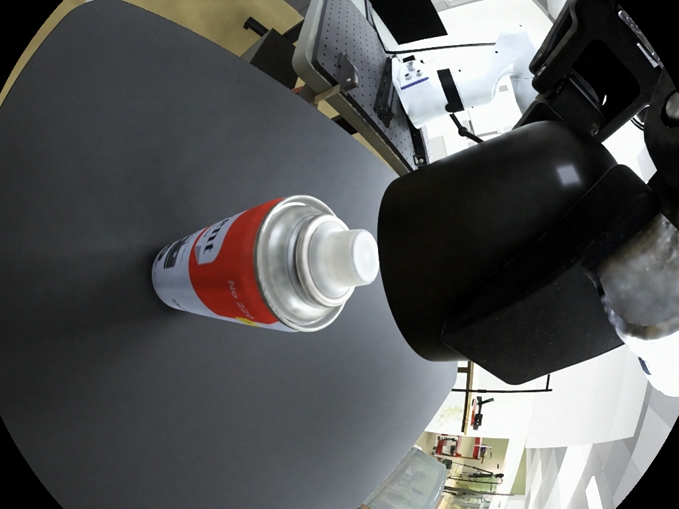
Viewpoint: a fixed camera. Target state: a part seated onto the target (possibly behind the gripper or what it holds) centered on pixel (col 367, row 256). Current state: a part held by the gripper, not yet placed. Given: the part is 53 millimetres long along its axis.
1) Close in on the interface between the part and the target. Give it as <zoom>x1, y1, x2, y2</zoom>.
<zoom>250, 60, 580, 390</zoom>
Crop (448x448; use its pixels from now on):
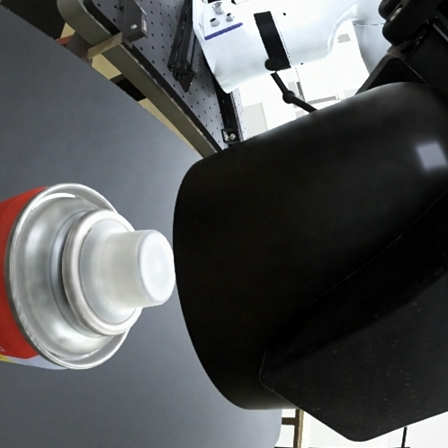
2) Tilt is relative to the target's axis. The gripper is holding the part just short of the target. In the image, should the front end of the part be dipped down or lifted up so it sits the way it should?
up
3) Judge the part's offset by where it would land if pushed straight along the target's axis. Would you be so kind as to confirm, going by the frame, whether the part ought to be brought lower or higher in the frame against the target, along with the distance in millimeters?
Higher, 4.5 mm
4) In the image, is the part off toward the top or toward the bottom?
Bottom
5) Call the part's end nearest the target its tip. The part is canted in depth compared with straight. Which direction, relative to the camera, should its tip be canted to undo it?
Toward the camera
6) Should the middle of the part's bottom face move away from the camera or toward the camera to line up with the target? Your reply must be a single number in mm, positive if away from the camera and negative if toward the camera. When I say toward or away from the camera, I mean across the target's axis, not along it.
-0.1
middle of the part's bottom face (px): (251, 279)
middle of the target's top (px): (159, 267)
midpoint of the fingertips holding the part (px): (316, 272)
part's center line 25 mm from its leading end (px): (370, 251)
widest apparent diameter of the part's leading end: 255 px
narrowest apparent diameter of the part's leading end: 114 px
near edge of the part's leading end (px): (177, 294)
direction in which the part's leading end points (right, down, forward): [-0.68, 0.21, 0.70]
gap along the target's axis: 21.3 mm
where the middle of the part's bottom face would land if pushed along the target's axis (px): (161, 286)
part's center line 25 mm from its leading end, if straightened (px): (373, 267)
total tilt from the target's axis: 12°
